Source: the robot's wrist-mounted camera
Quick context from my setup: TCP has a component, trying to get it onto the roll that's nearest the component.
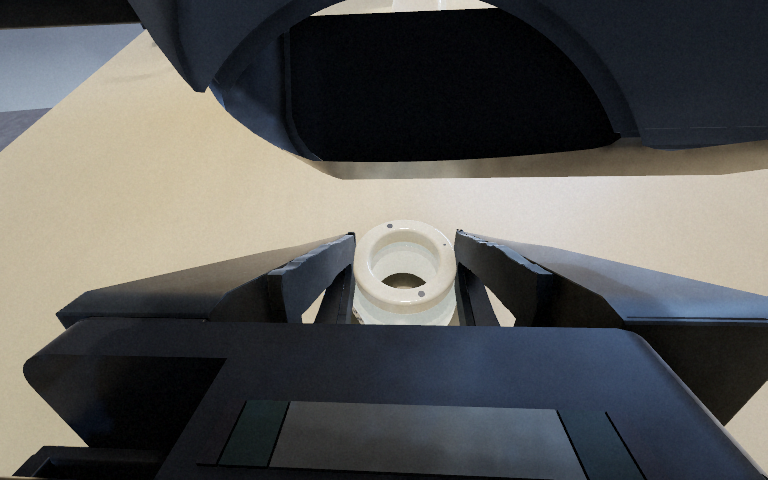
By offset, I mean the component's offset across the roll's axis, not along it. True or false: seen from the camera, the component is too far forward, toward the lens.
False
